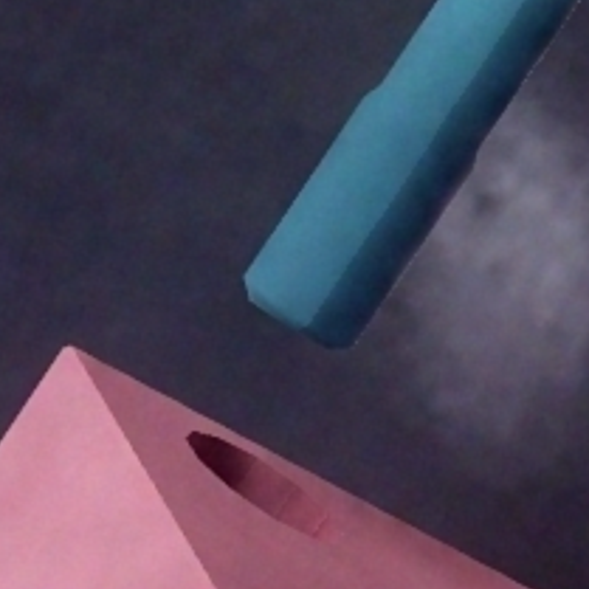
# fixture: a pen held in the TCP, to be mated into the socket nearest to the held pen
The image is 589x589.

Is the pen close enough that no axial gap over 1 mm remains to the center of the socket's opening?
No

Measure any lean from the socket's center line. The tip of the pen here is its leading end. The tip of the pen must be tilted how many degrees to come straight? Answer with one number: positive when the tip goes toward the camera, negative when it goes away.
-9.2°

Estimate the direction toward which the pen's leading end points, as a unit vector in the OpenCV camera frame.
[-0.55, 0.82, 0.16]

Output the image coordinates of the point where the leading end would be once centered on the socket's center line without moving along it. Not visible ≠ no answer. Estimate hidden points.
[338, 380]

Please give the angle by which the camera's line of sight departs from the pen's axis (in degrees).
88.8

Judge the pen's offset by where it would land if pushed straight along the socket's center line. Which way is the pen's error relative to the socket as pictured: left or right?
Left

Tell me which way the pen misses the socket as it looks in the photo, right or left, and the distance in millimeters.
Left, 6.0 millimeters

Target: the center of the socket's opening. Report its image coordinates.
[264, 486]

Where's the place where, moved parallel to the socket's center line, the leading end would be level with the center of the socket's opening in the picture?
[217, 430]

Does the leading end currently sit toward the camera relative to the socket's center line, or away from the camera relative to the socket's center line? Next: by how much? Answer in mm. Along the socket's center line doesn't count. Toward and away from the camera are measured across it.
7.6 mm away

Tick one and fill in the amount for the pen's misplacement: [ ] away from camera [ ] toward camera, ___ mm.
Away from camera, 7.6 mm

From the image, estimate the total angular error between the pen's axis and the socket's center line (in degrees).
9.3
